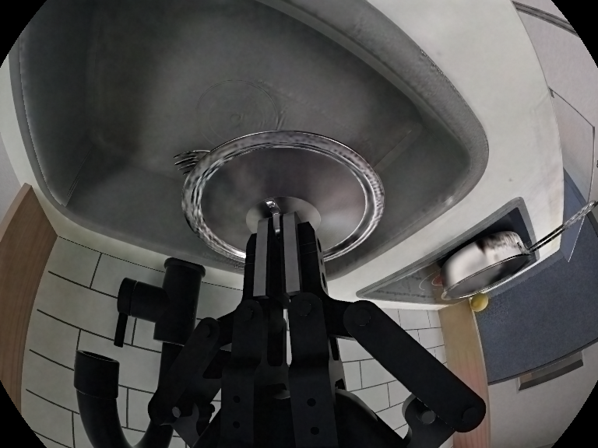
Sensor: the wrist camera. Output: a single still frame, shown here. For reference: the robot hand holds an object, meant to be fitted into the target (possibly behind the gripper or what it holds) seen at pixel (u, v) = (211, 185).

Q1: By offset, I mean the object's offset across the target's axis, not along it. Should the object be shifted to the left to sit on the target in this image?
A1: Yes
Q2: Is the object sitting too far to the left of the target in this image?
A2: No
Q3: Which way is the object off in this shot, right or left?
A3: It's off to the right.
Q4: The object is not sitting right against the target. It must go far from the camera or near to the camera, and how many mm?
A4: Near to the camera, by 11.2 mm.
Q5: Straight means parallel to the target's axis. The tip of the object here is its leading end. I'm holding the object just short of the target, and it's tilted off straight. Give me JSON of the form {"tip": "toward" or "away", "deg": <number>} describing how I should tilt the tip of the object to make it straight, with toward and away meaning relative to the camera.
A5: {"tip": "toward", "deg": 2}
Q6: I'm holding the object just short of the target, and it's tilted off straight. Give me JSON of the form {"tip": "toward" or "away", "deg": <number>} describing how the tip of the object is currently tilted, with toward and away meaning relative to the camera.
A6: {"tip": "away", "deg": 2}
